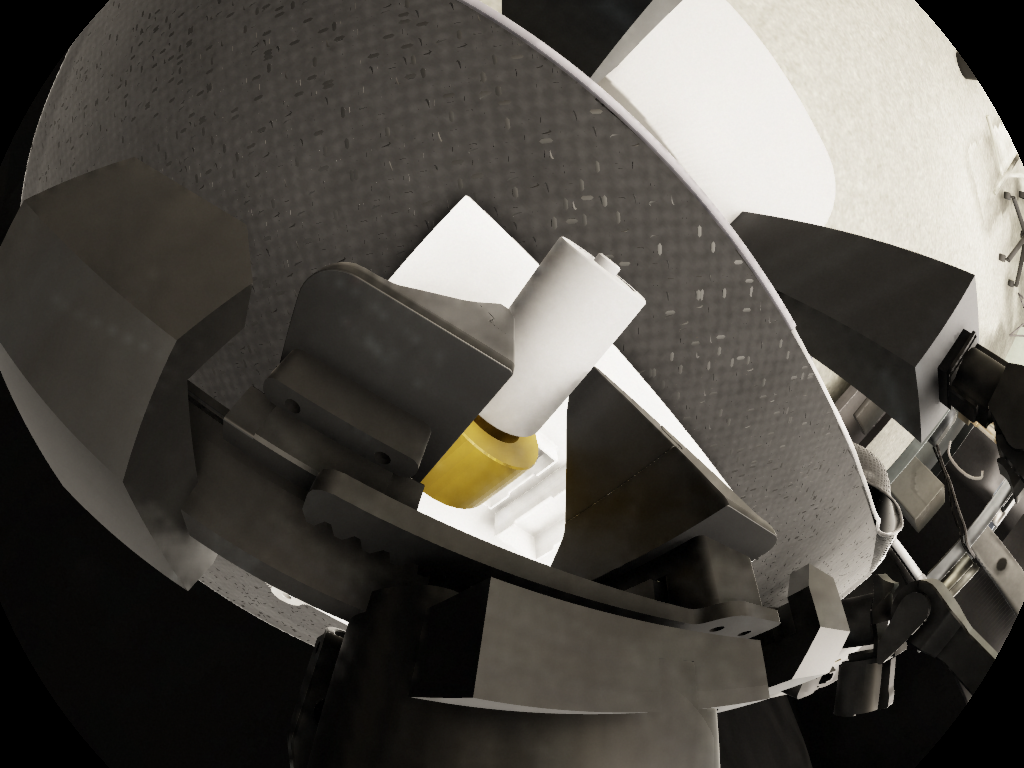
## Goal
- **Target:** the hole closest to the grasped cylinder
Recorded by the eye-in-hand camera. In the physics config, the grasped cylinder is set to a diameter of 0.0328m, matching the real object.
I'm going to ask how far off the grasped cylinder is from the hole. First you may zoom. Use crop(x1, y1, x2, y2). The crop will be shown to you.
crop(430, 240, 720, 530)
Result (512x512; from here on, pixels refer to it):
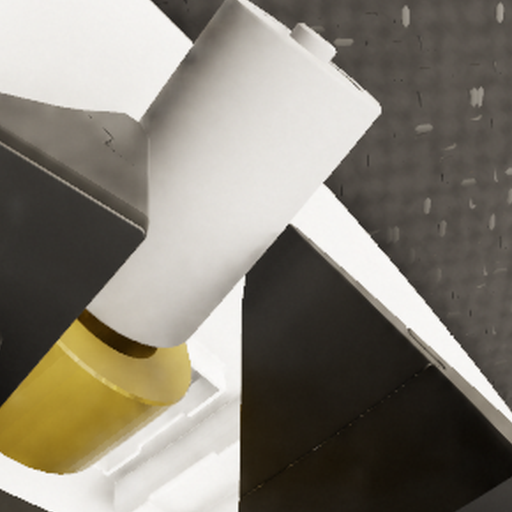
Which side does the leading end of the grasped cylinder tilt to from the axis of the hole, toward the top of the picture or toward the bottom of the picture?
down
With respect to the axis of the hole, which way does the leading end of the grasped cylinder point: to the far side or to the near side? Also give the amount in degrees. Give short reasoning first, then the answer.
If it were straight, the grasped cylinder would be seen about 68° from end-on
It's seen about 62° from end-on
Its rear end leans 68 - 62 = 6° to the near side, so its leading end points to the far side
So: 6° to the far side
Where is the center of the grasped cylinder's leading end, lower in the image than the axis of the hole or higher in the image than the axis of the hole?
lower
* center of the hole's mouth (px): [100, 289]
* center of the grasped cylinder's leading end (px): [123, 288]
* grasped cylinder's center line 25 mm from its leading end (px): [196, 193]
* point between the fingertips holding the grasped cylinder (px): [209, 191]
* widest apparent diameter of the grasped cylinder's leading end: 164 px
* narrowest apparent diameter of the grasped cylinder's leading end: 79 px
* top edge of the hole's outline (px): [44, 225]
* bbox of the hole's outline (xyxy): [36, 225, 158, 358]
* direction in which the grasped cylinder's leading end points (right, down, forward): [-0.55, 0.72, 0.42]
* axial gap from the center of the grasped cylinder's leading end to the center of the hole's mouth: 4.0 mm
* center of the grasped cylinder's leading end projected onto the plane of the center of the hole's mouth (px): [109, 300]
